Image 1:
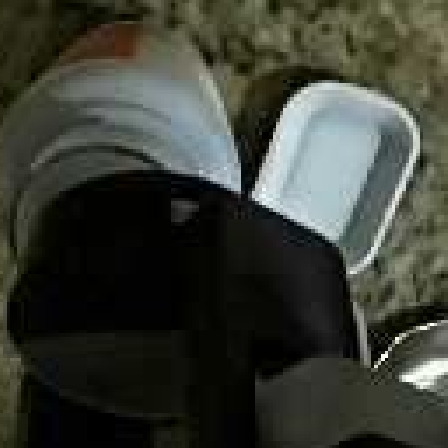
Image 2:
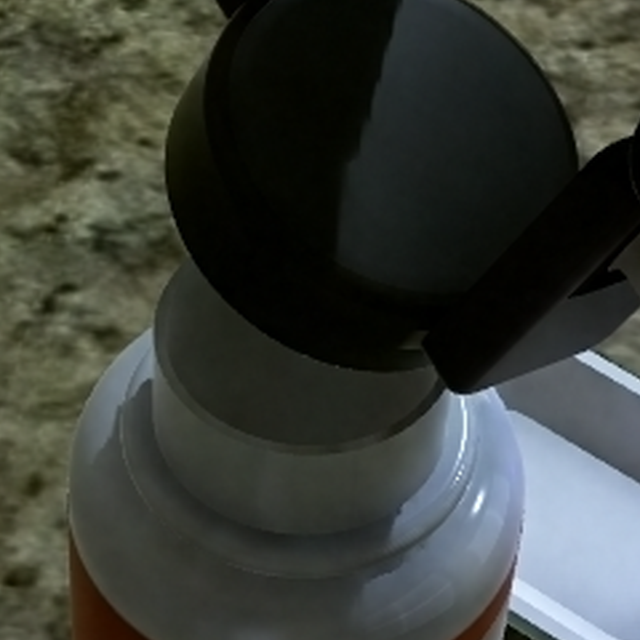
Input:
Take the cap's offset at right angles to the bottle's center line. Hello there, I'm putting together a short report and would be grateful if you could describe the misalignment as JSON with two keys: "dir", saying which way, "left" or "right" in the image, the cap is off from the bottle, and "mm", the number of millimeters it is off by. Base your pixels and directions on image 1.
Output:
{"dir": "right", "mm": 8.9}
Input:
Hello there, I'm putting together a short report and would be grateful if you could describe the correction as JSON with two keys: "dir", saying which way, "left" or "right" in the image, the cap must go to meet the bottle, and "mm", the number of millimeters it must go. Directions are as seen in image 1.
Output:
{"dir": "left", "mm": 8.9}
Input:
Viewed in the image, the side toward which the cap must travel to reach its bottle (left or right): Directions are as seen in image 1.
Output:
Left
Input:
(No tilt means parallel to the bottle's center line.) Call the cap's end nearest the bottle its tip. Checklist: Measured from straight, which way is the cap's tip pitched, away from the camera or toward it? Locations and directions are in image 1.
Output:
The tip is pitched 22° toward the camera.
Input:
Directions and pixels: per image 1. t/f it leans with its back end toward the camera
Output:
false
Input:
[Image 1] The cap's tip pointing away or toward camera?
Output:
toward
